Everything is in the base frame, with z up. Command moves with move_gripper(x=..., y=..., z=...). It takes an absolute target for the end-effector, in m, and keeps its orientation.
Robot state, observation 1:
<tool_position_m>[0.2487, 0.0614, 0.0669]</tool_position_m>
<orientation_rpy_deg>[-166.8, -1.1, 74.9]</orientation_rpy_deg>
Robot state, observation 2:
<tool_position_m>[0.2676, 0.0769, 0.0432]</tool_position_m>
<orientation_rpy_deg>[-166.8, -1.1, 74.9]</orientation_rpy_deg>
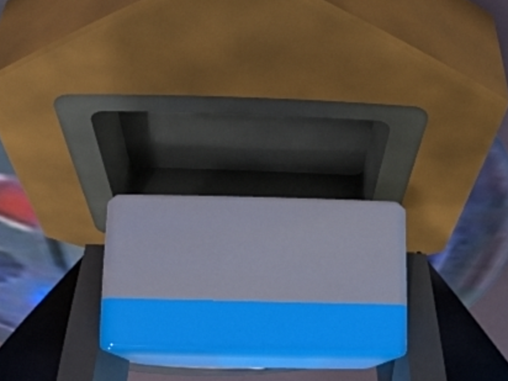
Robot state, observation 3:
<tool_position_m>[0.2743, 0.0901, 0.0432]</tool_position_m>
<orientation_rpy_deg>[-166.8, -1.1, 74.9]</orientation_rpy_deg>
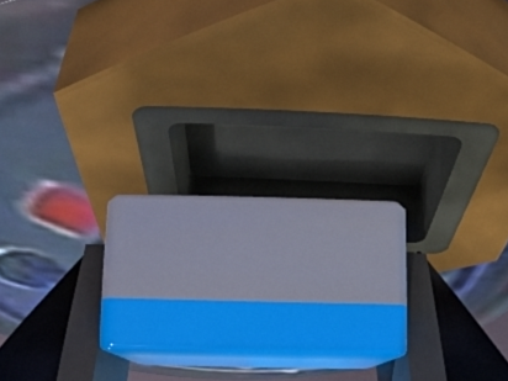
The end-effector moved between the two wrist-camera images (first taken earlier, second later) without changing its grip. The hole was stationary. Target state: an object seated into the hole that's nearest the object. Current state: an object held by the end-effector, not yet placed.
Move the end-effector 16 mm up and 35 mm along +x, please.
move_gripper(x=0.3093, y=0.0901, z=0.0592)
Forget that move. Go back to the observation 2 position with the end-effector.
move_gripper(x=0.2676, y=0.0769, z=0.0432)
